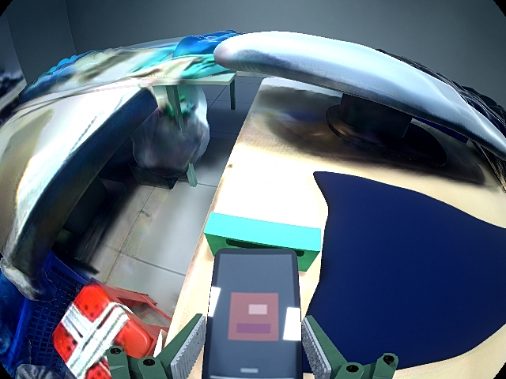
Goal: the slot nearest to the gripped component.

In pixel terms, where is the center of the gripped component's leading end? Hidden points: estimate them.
[256, 249]

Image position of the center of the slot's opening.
[264, 248]

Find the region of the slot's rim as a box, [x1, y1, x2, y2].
[225, 238, 305, 256]

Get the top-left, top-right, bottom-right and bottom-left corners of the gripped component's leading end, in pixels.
[219, 246], [292, 247], [291, 250], [221, 250]

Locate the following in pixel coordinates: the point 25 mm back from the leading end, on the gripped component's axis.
[255, 274]

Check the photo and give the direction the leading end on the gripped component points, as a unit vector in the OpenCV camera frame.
[0.03, -0.72, 0.69]

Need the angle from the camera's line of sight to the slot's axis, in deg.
65

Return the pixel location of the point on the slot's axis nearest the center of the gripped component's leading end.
[263, 256]

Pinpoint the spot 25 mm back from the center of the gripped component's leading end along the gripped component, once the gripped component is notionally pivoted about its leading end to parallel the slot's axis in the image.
[250, 274]

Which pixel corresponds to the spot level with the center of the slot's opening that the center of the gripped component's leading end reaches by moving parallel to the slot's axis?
[257, 240]

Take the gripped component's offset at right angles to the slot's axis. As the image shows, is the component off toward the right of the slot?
No

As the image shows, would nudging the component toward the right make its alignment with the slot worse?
No

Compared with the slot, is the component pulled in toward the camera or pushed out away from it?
Pulled in

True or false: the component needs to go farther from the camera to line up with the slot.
True

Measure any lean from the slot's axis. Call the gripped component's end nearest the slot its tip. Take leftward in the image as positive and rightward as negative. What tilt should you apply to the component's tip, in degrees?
-9°

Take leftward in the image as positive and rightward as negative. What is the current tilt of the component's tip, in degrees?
9°

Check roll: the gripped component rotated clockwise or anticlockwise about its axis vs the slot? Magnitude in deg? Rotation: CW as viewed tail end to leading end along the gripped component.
3° anticlockwise

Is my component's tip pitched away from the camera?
Yes.
